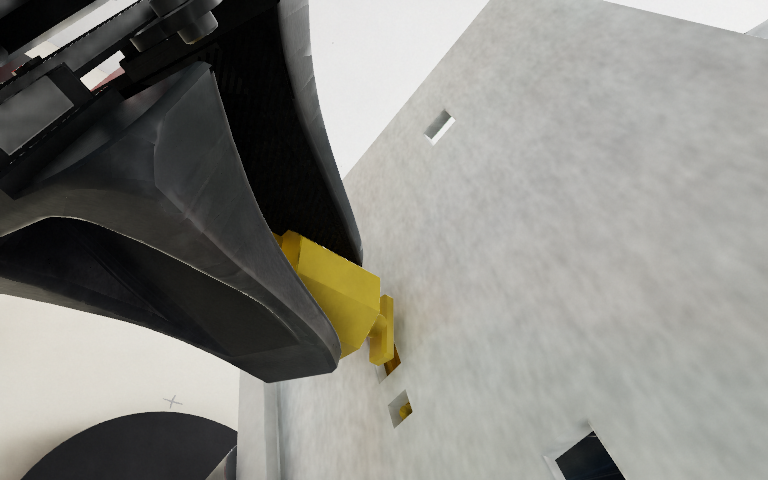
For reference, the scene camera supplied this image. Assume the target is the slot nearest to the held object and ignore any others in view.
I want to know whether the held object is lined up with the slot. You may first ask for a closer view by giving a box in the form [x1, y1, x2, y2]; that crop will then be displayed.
[260, 230, 470, 440]
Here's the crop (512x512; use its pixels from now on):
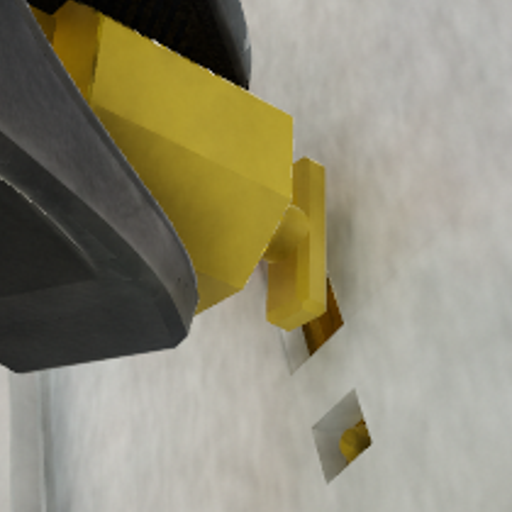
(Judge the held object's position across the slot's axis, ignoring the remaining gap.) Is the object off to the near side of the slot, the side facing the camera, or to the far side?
near
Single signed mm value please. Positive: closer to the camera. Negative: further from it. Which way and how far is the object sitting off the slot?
4.7
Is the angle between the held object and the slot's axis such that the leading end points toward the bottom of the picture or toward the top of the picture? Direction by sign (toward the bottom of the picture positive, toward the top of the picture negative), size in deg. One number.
-1
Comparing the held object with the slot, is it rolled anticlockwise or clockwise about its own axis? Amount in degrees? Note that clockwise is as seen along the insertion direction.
Clockwise, 20°
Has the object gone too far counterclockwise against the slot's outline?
No
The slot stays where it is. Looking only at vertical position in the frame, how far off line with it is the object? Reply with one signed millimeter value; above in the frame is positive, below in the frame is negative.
+4.1 mm
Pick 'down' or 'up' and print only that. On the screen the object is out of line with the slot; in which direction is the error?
up
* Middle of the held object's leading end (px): (311, 247)
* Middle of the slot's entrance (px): (293, 277)
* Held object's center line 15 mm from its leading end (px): (210, 200)
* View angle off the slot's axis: 54°
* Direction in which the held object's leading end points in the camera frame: [0.75, 0.44, 0.50]
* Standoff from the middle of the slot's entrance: 2.9 mm
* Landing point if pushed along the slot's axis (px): (329, 256)
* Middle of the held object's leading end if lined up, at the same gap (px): (275, 269)
